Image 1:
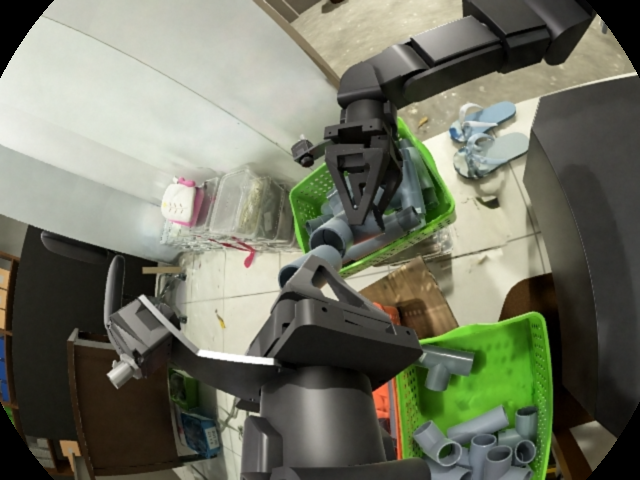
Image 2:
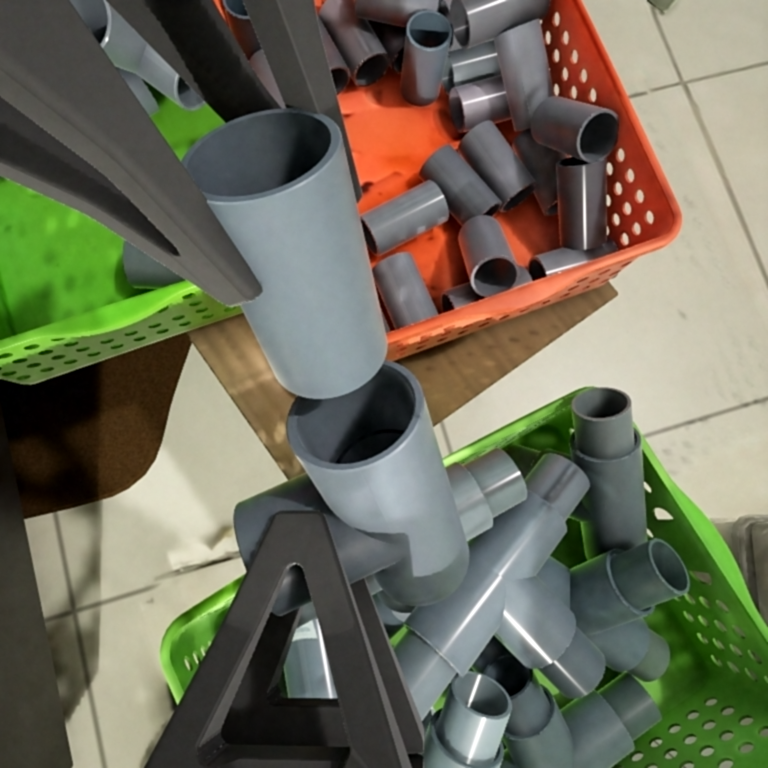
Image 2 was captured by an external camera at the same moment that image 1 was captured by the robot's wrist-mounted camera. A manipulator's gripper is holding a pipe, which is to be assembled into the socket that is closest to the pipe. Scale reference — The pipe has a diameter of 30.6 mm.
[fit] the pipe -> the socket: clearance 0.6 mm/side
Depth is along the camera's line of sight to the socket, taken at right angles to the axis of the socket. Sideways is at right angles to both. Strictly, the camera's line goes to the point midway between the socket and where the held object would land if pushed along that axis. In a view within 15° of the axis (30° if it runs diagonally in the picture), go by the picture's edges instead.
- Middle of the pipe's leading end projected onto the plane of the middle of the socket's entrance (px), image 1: (331, 255)
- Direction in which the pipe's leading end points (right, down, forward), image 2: [0.15, 0.60, 0.79]
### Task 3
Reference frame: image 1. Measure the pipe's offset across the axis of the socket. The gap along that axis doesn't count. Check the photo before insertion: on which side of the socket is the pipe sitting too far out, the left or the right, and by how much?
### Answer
The right, 5 mm
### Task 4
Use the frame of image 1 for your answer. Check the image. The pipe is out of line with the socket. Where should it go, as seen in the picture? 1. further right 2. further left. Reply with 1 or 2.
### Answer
2
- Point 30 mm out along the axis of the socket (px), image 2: (316, 329)
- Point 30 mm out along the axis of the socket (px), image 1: (315, 257)
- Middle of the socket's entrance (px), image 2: (353, 409)
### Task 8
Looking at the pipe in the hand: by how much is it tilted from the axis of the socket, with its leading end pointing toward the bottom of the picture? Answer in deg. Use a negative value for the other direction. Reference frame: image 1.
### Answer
3
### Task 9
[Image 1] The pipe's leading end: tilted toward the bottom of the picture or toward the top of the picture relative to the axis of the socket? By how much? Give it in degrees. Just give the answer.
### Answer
Down, 3 degrees
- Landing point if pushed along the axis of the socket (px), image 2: (343, 382)
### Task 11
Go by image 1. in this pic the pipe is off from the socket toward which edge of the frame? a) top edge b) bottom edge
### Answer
b
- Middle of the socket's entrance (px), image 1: (326, 246)
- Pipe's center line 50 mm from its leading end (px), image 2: (269, 182)
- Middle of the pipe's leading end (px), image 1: (326, 260)
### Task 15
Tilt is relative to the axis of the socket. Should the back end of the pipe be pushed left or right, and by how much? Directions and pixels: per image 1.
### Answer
Right, 5°
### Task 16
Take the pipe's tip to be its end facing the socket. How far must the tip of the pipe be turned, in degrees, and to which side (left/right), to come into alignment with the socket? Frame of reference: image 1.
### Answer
5 degrees, left
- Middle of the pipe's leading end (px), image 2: (329, 351)
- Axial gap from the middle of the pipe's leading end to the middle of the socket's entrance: 13 mm
